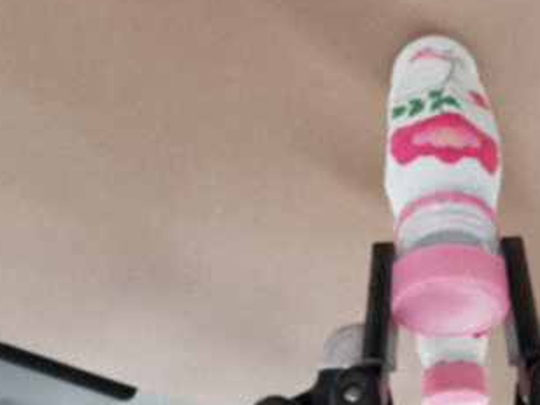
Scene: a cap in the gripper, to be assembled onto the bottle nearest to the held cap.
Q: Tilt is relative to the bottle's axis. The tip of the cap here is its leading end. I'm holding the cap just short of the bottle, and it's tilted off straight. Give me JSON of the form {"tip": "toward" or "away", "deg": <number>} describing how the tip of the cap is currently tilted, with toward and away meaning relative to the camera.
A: {"tip": "toward", "deg": 6}
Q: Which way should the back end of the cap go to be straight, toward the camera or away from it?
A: Toward the camera, by 6°.
